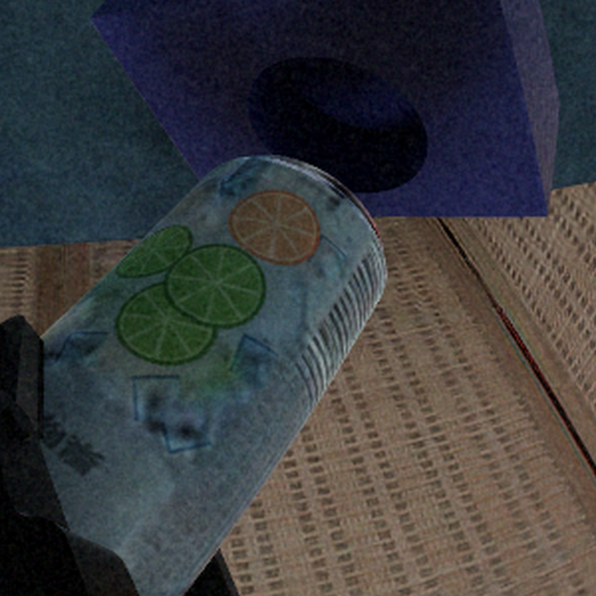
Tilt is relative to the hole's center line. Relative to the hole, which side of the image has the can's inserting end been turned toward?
Right

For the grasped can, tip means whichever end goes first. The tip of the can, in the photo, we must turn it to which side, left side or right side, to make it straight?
left

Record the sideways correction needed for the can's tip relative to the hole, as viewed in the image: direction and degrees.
Left, 10°

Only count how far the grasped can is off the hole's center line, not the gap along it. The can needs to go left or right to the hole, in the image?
Left

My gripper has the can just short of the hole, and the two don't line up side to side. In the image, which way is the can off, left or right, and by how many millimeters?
Right, 2.0 mm

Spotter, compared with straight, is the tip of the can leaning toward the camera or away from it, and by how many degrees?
Away from the camera, 10°

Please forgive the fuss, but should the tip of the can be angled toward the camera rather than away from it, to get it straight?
Yes

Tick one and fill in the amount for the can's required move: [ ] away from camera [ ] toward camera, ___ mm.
Away from camera, 3.9 mm

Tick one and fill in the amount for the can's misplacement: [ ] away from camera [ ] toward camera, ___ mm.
Toward camera, 3.9 mm
